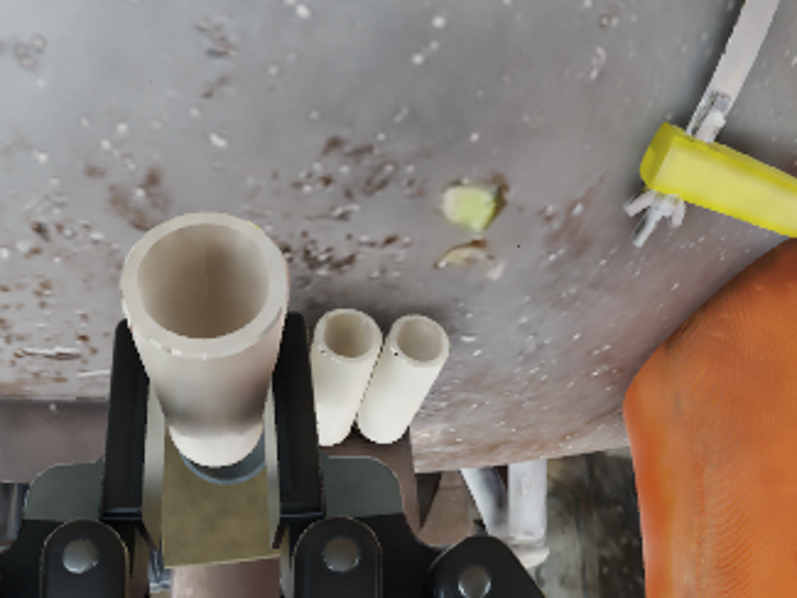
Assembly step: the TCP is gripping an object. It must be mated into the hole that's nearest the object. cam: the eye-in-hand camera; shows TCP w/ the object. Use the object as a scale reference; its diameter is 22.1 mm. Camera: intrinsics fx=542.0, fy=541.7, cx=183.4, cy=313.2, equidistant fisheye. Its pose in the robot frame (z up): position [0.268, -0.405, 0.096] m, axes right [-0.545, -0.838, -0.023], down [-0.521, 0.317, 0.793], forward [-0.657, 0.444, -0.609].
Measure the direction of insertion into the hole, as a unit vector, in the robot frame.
[-0.85, 0.46, -0.27]
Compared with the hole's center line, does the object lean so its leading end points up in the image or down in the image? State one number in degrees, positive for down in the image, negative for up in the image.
6
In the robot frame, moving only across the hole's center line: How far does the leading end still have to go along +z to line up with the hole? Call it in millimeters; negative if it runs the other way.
-0.5
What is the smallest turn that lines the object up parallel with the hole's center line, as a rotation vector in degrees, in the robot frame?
[-3, -5, 0]
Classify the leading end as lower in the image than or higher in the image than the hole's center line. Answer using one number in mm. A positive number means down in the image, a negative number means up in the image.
0.5
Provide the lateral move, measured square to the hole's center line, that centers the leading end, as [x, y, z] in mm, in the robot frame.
[-1.0, -2.1, -0.5]
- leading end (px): (215, 421)
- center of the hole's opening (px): (226, 434)
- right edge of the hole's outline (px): (272, 432)
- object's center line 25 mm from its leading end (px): (212, 384)
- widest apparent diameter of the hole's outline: 92 px
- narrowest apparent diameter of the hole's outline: 89 px
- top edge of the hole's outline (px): (225, 389)
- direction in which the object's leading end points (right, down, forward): [0.08, 0.47, 0.88]
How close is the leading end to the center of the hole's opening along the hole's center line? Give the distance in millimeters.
Can't tell exactly from nearly end-on: roughly 10 to 26 mm. A side view would settle it.
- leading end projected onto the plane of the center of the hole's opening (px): (218, 436)
